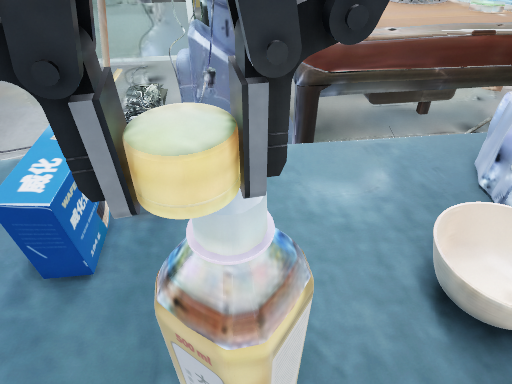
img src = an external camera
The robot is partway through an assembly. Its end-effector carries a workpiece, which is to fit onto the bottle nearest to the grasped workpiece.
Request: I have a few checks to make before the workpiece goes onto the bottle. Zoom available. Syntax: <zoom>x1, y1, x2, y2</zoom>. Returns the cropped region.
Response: <zoom>90, 20, 330, 260</zoom>
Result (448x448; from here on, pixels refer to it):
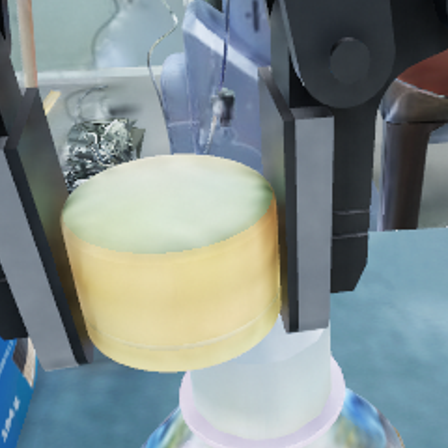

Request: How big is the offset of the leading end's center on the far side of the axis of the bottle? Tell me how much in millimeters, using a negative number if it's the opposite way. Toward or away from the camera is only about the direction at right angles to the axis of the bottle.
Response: -6.6

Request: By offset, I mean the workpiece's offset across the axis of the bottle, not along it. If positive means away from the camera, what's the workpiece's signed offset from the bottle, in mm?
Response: -6.6 mm

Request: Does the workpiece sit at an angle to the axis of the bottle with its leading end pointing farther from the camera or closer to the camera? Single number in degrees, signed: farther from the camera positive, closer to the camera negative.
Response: -2

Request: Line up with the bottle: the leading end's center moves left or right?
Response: Right

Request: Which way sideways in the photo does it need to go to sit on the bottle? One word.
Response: right
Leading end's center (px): [185, 308]
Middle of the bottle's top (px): [256, 314]
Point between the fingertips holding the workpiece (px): [183, 286]
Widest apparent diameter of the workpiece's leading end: 195 px
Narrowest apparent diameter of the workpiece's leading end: 114 px
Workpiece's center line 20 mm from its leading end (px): [168, 201]
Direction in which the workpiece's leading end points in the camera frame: [0.01, 0.78, 0.62]
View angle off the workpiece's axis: 54°
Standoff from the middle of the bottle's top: 8.8 mm
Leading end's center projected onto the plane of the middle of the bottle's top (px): [192, 346]
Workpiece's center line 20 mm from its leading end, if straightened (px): [166, 203]
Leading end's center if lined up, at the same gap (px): [253, 276]
